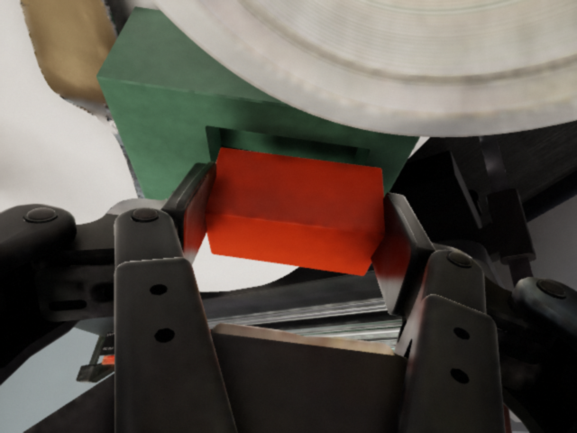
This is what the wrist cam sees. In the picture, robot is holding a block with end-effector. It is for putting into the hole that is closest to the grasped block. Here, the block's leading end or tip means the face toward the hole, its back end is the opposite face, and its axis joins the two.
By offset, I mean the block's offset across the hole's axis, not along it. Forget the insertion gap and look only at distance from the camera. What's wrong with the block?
Too close to the camera.

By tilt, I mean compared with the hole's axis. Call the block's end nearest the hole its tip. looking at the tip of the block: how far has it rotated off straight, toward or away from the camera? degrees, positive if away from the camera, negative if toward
+4°

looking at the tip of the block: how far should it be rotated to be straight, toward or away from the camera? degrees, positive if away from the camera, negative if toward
-4°

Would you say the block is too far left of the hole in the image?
No

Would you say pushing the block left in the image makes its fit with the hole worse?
No
